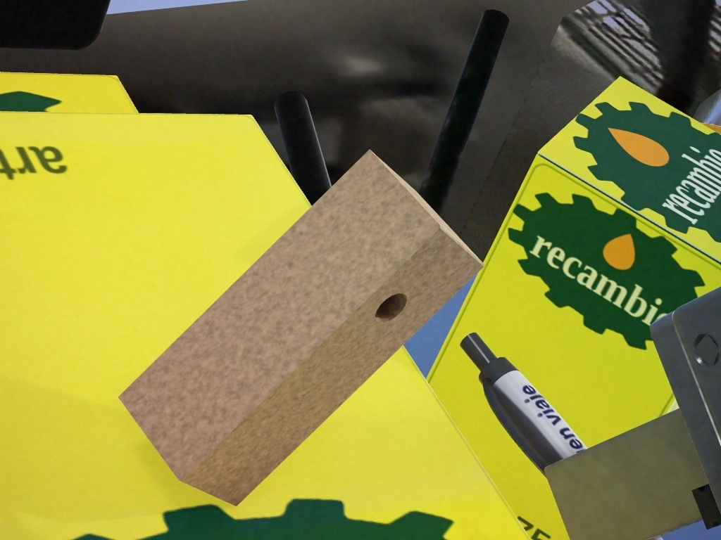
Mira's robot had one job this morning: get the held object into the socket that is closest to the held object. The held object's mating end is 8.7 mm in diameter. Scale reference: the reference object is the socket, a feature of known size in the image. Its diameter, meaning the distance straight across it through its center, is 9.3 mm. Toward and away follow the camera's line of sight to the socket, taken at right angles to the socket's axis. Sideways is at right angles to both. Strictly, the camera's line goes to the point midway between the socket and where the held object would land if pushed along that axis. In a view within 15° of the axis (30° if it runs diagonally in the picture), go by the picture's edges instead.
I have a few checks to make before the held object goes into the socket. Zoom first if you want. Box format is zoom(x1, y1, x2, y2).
zoom(330, 230, 540, 440)
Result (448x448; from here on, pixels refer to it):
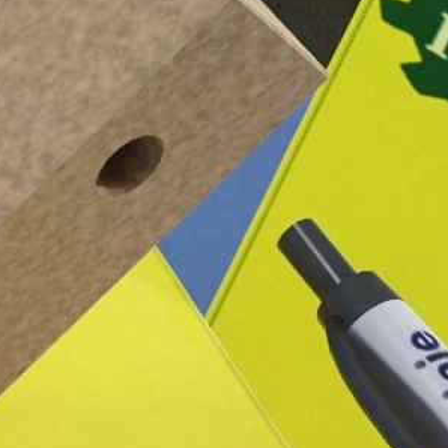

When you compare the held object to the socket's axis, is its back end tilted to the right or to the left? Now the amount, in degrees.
left, 2°

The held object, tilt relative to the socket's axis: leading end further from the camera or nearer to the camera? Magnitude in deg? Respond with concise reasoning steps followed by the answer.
If it were straight, the held object would be seen about 62° from end-on
It's seen about 64° from end-on
Its back end leans 64 - 62 = 2° further from the camera, so its leading end points nearer to the camera
=> nearer, 2°

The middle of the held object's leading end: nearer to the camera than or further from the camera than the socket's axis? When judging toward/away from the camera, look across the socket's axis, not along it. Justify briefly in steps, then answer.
Leading end at (295, 234), socket at (129, 166)
Gap along the axis ≈ 17.5 mm
Pushed straight in, it lands at (205, 134)
Its miss has a component of 26.2 px further from the camera
Scale that way ≈ 4.36 px/mm
Offset = 26.2 / 4.36 = 6.0 mm
=> further
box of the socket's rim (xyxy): [95, 135, 164, 197]
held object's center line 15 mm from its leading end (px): (373, 328)
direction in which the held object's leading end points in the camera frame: [-0.55, -0.68, 0.49]
